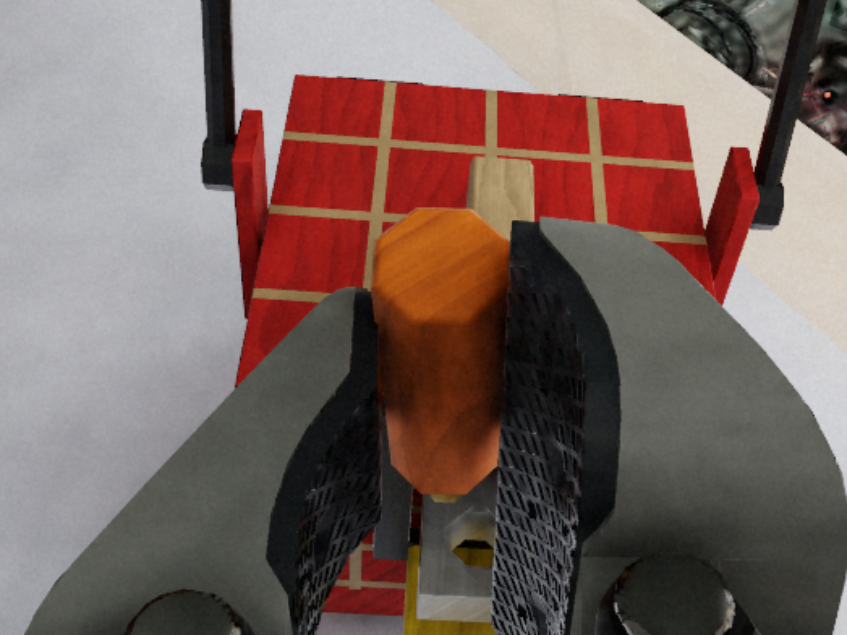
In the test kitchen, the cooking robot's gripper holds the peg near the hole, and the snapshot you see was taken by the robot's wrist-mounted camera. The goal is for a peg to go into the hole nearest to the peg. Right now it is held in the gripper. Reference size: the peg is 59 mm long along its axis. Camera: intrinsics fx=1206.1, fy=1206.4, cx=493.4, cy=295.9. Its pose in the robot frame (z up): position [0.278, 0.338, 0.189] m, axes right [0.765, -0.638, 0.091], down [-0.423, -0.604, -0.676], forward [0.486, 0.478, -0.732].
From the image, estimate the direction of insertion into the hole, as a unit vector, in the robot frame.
[0.00, 0.00, -1.00]
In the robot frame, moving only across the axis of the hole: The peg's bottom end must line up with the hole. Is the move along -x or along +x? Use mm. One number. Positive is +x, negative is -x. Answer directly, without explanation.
2.9
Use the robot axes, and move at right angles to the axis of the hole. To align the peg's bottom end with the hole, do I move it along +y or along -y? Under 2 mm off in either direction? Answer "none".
-y
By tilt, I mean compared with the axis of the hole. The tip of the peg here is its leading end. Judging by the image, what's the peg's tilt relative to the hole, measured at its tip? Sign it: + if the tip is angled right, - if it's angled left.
2°
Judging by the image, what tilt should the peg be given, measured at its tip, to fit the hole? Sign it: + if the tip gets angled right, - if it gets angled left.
-2°
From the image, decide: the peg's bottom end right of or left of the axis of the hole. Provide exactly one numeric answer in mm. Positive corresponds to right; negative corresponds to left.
-5.3
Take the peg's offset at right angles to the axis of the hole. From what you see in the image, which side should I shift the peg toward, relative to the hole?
The right
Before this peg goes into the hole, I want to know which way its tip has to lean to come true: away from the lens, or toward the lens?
Toward the lens
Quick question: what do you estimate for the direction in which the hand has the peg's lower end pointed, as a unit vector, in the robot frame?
[0.18, 0.13, -0.97]
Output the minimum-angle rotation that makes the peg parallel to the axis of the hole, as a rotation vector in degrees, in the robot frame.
[-7, 11, 0]
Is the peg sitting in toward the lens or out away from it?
out
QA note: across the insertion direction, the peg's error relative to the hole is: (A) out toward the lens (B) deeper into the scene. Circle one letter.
B
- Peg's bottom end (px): [445, 491]
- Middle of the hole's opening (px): [478, 539]
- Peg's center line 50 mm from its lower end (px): [442, 307]
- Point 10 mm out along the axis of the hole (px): [484, 500]
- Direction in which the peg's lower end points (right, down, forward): [-0.03, 0.51, 0.86]
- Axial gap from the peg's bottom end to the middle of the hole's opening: 9.0 mm
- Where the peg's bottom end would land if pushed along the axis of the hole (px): [441, 527]
